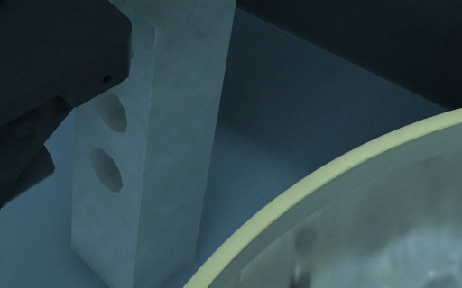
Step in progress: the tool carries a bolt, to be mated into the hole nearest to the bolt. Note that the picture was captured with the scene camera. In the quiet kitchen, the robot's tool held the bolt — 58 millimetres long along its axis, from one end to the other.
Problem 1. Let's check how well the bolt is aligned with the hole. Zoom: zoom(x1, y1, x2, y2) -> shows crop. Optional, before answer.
zoom(0, 0, 210, 210)
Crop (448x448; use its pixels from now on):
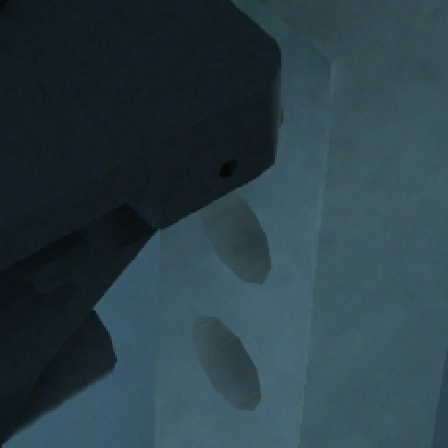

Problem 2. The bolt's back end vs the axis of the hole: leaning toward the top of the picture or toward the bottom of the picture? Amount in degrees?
Down, 2.8 deg

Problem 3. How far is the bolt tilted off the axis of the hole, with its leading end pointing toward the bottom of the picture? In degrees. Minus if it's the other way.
-2.8
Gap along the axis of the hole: 31.2 mm

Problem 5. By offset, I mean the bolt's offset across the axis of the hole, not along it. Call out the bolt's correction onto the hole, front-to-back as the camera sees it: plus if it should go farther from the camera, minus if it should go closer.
+4.5 mm

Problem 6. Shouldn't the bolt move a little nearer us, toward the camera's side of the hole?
No
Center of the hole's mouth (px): (234, 232)
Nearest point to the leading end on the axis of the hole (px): (67, 324)
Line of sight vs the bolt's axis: 70.2 deg
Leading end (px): (83, 326)
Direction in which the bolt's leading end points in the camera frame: [0.73, -0.50, 0.47]
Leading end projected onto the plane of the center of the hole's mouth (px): (251, 233)

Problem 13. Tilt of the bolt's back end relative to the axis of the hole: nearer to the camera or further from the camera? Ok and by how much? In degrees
Further, 3.6 deg

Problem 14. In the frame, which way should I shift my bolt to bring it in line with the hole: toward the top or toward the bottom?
top

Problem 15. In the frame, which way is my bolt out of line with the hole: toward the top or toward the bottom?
bottom
